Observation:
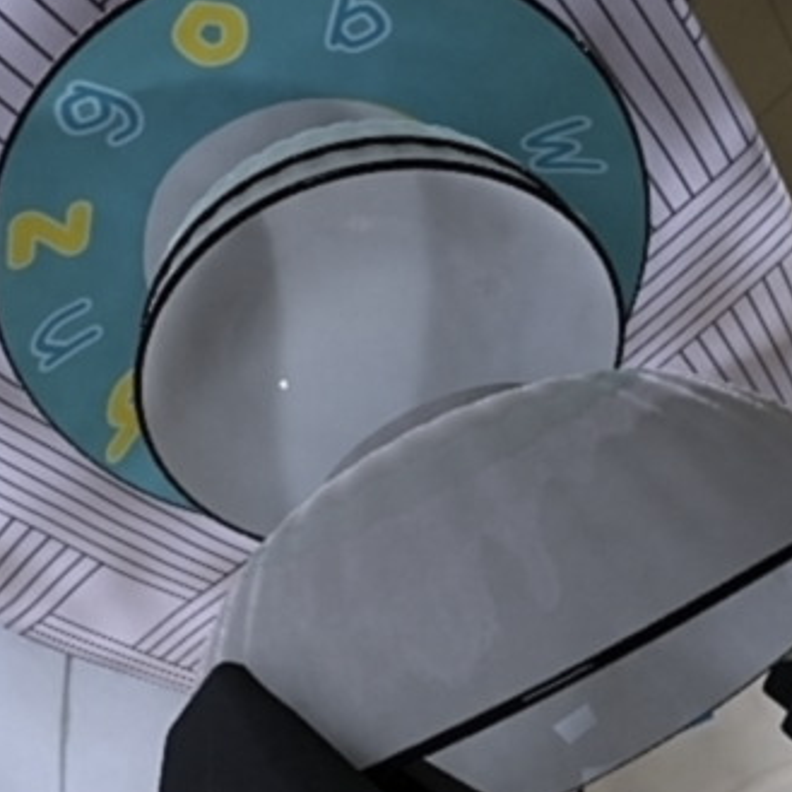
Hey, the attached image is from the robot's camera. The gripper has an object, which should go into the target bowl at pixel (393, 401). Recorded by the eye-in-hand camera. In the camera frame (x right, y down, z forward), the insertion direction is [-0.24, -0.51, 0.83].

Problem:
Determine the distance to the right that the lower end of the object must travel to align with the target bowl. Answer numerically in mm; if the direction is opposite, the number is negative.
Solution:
-5.4
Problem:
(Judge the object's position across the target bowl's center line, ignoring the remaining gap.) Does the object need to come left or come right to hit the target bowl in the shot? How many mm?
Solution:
Left, 5.4 mm
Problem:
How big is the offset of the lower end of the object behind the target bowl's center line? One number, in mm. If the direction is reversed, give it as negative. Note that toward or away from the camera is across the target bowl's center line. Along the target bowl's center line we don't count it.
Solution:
-6.0
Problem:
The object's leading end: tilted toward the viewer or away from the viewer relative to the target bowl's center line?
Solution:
Toward
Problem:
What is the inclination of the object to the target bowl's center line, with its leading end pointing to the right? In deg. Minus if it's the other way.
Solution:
-6
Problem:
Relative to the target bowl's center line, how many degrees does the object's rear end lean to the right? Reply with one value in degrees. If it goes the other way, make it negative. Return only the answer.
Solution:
6
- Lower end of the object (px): [452, 489]
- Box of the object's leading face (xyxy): [309, 382, 579, 571]
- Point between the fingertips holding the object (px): [232, 704]
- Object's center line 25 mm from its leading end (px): [509, 599]
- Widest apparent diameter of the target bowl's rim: 486 px
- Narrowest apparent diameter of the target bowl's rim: 368 px
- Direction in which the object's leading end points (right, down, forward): [-0.36, -0.56, 0.75]
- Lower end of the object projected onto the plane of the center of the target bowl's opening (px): [409, 375]
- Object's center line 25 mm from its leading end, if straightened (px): [493, 598]
